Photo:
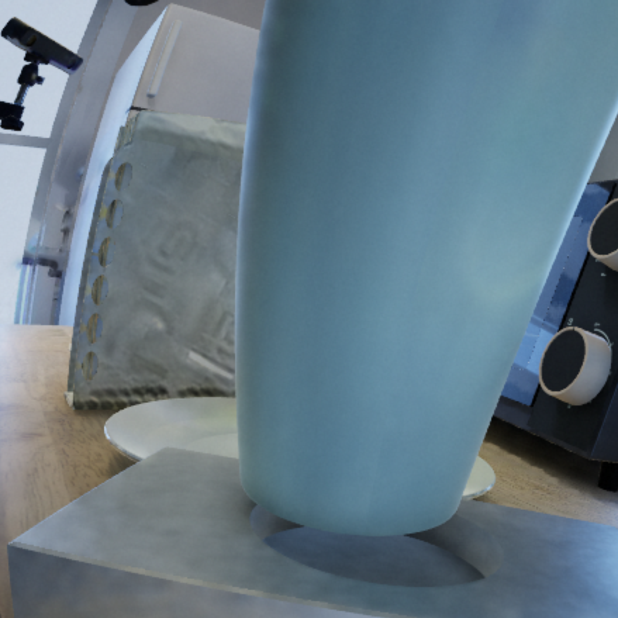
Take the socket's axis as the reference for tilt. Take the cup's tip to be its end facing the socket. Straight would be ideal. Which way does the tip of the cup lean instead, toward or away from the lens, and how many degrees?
Away from the lens, 6.1°

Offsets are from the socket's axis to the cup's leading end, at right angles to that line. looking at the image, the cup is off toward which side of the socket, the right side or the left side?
the left side

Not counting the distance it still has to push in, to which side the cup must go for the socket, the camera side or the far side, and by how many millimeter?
To the camera side, 15 mm.

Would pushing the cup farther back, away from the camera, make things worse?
Yes

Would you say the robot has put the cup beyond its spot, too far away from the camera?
Yes
